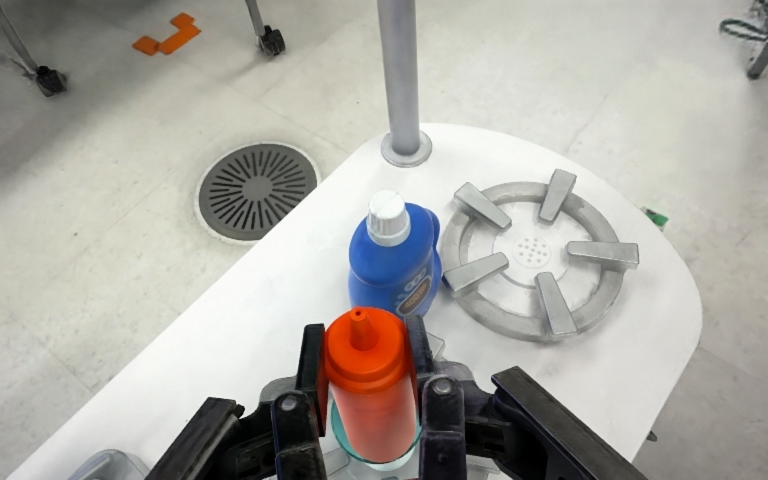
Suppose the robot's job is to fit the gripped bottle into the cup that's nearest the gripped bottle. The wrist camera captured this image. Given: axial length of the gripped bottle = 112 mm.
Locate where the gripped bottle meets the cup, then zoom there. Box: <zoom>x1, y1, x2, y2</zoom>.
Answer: <zoom>220, 230, 470, 480</zoom>
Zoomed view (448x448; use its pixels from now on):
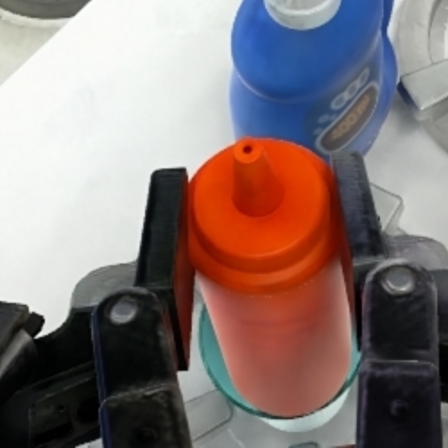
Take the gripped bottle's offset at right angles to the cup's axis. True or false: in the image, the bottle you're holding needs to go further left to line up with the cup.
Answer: True
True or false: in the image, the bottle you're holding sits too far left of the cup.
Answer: False
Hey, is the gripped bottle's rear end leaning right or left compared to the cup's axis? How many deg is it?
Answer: 0 degrees
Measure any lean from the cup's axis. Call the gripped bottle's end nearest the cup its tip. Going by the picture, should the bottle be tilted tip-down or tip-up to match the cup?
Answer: tip-up
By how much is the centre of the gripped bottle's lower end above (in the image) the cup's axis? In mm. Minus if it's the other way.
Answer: -7
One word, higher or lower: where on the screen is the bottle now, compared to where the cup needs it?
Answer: lower
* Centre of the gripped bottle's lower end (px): (289, 352)
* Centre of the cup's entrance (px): (282, 328)
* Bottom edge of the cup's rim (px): (282, 415)
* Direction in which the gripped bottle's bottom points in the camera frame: [0.06, 0.62, 0.78]
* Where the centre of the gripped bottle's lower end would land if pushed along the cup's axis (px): (289, 354)
